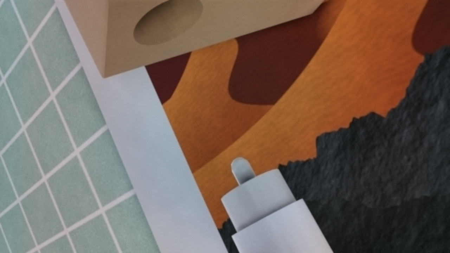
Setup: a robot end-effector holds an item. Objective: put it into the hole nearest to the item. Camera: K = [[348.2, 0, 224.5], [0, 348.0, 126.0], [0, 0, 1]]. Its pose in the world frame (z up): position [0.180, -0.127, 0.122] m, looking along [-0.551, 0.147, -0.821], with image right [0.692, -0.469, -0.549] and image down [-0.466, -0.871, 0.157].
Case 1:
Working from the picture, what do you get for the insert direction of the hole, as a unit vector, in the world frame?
[0.00, 1.00, 0.00]
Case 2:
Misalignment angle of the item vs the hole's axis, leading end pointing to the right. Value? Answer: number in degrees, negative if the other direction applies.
0
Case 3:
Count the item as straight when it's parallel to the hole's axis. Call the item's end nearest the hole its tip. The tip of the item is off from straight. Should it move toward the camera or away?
toward
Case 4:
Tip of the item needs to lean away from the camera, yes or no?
No
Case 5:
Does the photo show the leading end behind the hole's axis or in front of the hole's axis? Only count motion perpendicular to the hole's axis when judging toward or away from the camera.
behind
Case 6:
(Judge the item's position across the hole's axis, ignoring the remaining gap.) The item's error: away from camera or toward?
Away from the camera.
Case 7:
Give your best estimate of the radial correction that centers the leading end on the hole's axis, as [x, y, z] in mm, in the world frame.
[2.0, 0.0, 0.9]
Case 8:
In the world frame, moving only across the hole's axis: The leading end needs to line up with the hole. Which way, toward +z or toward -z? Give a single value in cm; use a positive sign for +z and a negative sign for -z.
0.09
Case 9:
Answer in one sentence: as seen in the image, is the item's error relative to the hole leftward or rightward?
Its error is leftward.
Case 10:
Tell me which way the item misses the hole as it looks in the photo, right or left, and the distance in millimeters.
Left, 1.1 millimeters
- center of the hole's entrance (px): (169,22)
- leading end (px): (236,158)
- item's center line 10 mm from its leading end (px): (259,202)
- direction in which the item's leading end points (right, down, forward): [-0.45, -0.84, 0.30]
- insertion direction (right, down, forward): [-0.47, -0.87, 0.15]
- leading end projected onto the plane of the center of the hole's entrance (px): (166,28)
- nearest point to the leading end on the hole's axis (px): (240,155)
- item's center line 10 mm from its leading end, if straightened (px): (259,202)
